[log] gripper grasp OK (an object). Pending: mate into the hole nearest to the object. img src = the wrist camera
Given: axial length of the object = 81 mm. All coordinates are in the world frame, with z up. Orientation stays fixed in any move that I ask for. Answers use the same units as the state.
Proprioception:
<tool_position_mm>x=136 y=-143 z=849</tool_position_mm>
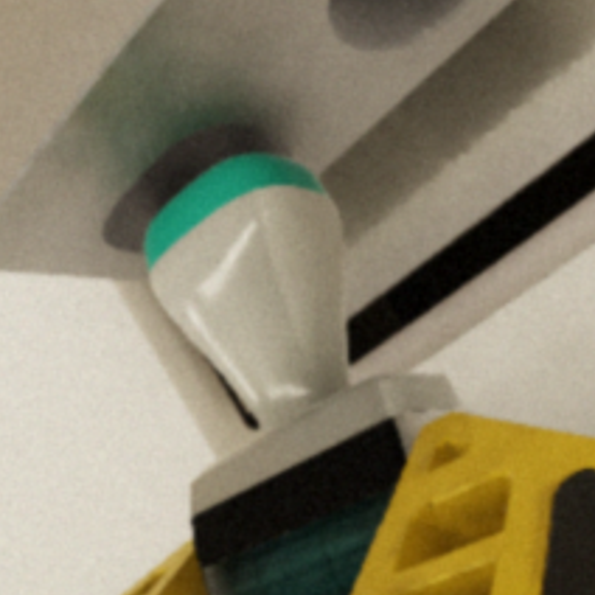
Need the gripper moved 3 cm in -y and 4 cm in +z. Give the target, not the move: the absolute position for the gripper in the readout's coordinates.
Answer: x=136 y=-173 z=889
